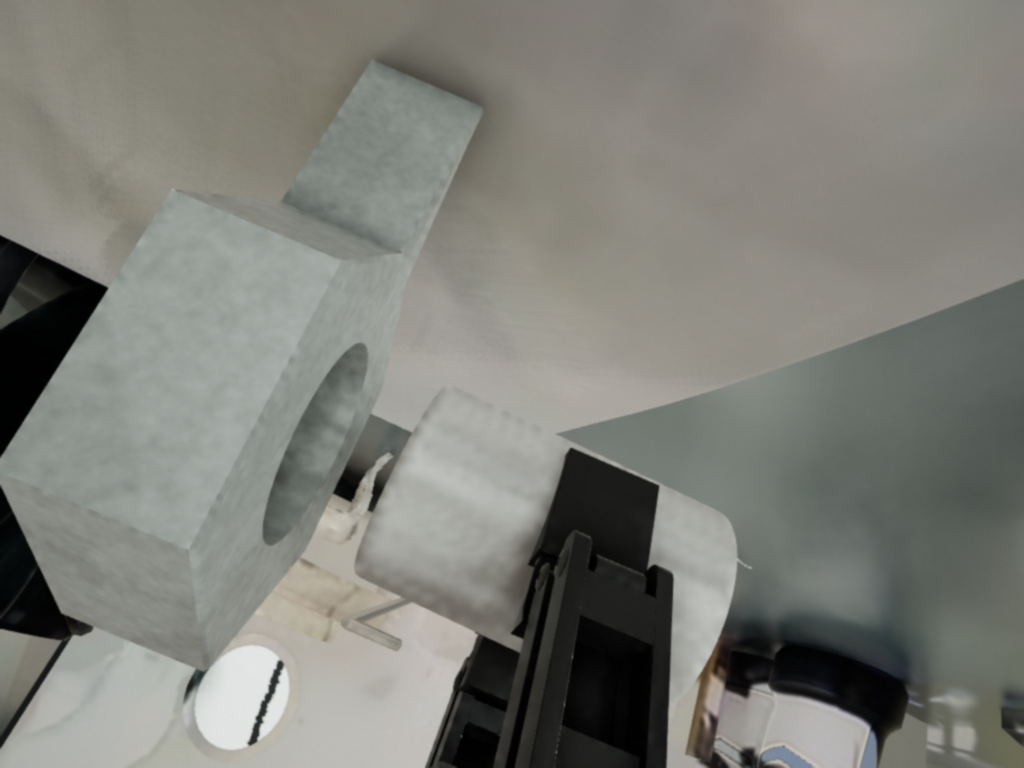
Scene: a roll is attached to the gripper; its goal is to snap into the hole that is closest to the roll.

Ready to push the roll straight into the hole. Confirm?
No. Swing the roll's rear end 3° up in the image, pivoting on its leading end. Then guide it straight in.
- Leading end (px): (401, 475)
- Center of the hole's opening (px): (320, 442)
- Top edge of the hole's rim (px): (365, 345)
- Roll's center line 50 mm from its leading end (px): (630, 583)
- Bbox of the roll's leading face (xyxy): [350, 382, 445, 572]
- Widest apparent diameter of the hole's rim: 223 px
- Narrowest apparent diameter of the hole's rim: 49 px
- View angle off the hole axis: 78°
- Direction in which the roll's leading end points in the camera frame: [-0.90, -0.43, 0.00]
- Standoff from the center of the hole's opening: 17 mm
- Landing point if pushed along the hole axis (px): (320, 441)
